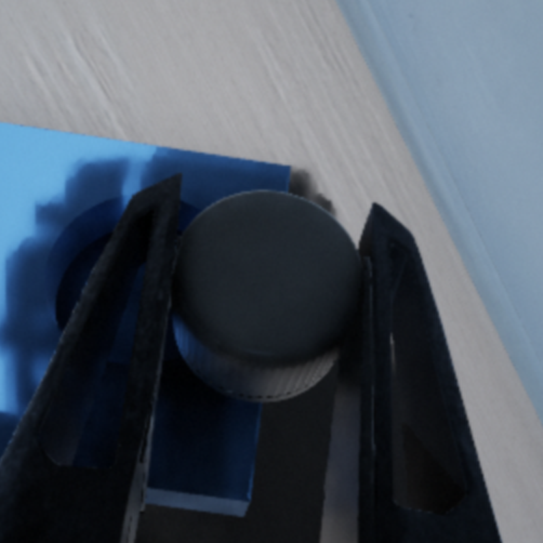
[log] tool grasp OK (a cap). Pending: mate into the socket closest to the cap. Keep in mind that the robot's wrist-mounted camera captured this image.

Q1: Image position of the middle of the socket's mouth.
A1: (141, 273)

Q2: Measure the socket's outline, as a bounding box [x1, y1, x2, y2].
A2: [44, 194, 236, 364]

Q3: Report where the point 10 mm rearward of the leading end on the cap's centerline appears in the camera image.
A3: (264, 294)

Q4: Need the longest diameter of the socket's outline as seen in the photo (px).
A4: 193

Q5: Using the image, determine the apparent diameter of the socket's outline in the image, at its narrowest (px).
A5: 170

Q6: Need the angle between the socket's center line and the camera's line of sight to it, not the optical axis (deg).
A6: 27

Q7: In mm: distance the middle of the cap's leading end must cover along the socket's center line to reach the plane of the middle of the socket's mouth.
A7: 2.2 mm

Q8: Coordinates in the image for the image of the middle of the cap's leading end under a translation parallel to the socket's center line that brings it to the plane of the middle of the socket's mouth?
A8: (258, 322)

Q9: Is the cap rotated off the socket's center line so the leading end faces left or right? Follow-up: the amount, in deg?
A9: 1° right

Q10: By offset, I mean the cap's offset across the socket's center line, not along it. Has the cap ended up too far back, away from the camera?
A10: No

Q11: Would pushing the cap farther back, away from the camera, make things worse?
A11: No
